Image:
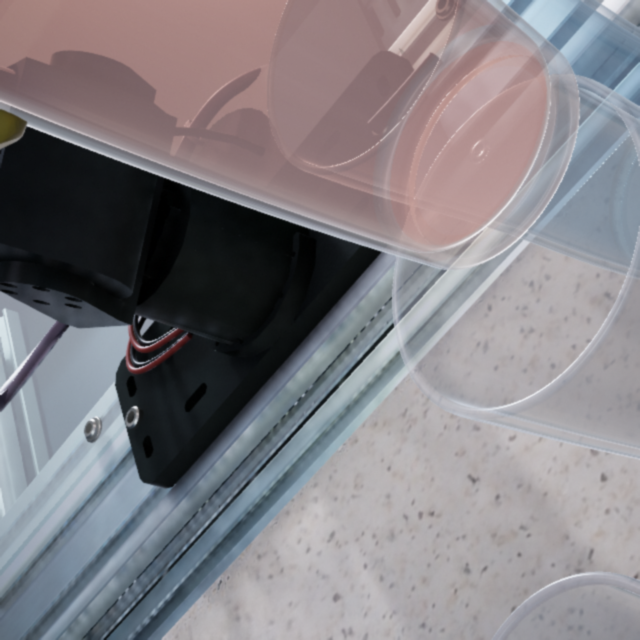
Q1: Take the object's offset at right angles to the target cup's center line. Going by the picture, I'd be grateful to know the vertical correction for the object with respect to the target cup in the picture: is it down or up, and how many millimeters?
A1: Down, 16.6 mm
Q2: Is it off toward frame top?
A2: Yes
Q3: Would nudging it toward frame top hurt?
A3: Yes
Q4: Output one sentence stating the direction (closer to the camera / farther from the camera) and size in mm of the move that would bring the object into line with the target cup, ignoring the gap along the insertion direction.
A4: Move it 14.5 mm closer to the camera.
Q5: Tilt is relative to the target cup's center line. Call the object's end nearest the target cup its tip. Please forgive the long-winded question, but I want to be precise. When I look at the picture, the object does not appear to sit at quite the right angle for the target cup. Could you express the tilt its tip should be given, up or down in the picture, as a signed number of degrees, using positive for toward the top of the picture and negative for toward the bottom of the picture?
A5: +3.8°
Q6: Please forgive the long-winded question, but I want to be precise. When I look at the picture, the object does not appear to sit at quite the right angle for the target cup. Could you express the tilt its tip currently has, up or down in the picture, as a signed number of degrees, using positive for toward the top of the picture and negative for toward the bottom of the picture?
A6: -3.8°
